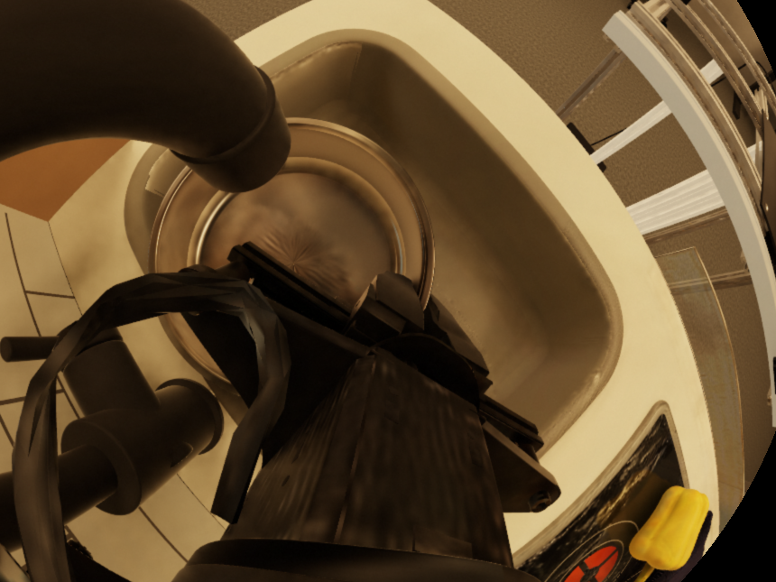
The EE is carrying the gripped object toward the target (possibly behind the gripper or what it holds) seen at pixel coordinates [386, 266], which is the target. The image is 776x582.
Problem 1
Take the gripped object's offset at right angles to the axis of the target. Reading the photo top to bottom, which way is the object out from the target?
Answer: Toward the top
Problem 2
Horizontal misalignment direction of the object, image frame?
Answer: left
